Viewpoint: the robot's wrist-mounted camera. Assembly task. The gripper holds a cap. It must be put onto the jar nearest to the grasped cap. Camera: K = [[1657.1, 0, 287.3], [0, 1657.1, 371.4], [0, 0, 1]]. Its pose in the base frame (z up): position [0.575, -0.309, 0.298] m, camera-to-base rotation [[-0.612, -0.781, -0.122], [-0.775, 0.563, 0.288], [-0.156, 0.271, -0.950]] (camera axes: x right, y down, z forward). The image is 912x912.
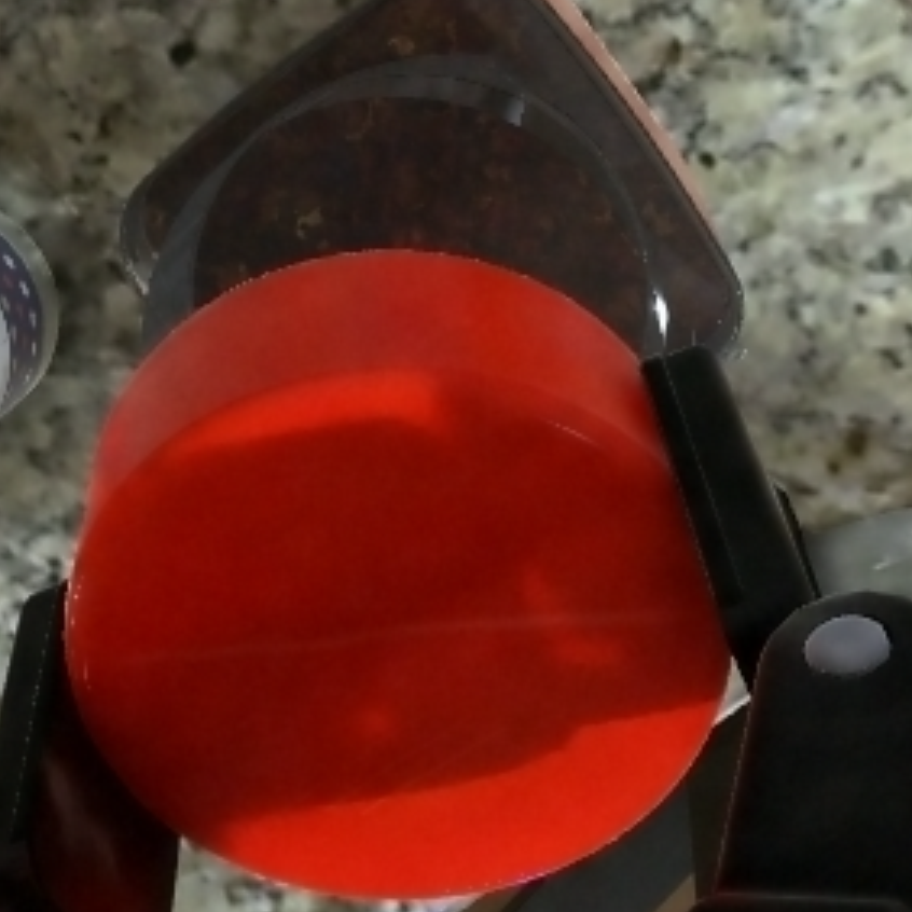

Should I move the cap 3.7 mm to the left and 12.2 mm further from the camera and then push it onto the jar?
Not yet. That move goes the wrong way. Tilt the cap's tail end 10° to the left and 11° nearer to the camera, pivoting on its leading end. Move the cap 3.7 mm to the left and 12.2 mm nearer to the camera. Then slide it straight on.
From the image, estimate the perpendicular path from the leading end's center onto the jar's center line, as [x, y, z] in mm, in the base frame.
[10.2, -7.7, 0.0]
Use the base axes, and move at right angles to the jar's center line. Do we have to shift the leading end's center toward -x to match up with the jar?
no
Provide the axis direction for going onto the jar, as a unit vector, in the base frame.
[0.00, 0.00, -1.00]
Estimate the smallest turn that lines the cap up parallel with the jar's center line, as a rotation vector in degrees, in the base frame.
[3, 15, 0]
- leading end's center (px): [387, 515]
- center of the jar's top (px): [395, 360]
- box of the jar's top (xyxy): [140, 97, 663, 604]
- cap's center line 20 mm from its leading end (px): [392, 652]
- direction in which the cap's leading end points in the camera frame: [0.03, -0.49, 0.87]
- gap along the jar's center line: 8.3 mm
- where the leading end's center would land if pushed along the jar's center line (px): [395, 486]
